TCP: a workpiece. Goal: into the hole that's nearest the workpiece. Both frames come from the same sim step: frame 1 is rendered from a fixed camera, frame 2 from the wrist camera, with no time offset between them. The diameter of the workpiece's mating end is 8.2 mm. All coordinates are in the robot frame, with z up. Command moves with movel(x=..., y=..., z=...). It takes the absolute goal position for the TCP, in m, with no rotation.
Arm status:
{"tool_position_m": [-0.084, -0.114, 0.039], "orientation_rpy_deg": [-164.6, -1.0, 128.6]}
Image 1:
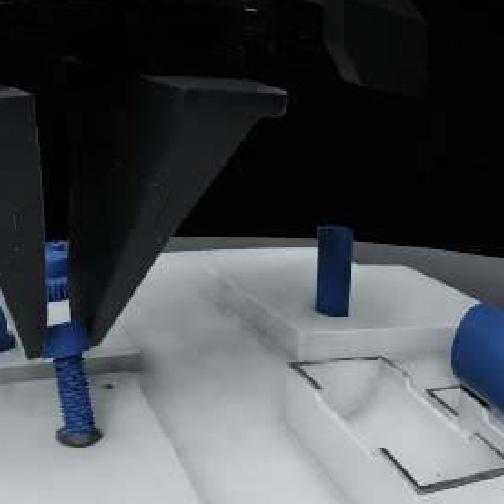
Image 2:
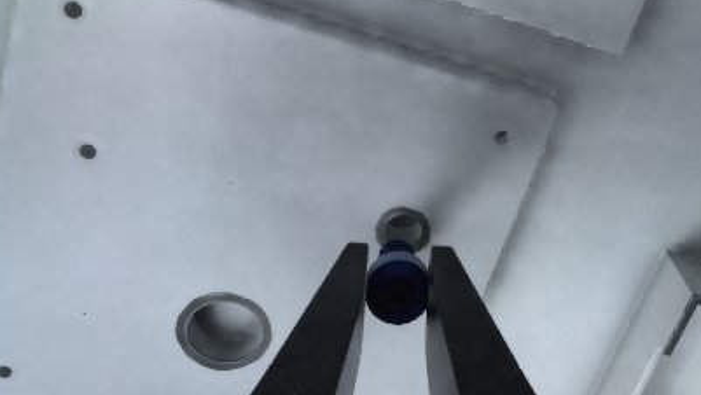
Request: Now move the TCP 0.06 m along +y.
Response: movel(x=-0.084, y=-0.054, z=0.039)
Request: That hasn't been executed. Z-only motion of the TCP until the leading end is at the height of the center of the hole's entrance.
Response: movel(x=-0.084, y=-0.114, z=0.035)
